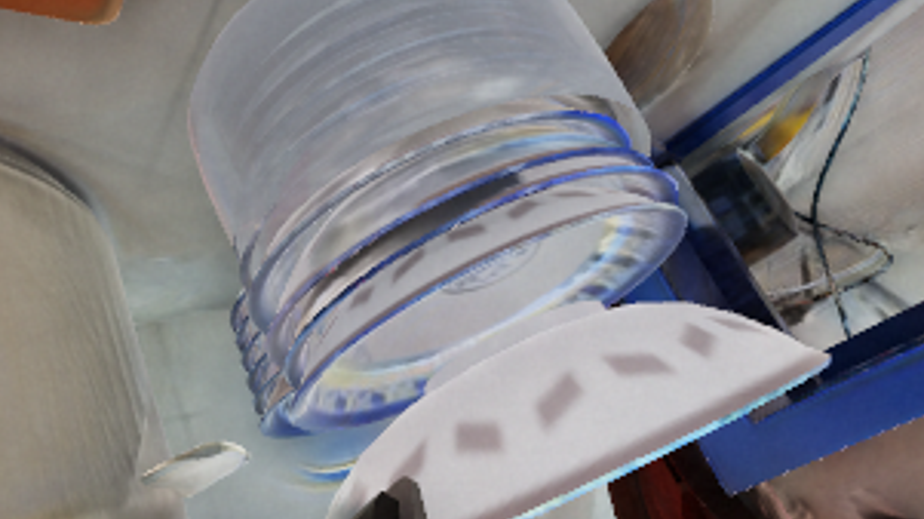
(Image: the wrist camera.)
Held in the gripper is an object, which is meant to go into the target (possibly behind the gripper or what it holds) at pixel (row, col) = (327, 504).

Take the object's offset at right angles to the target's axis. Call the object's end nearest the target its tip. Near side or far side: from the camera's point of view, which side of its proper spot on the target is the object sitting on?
Near side
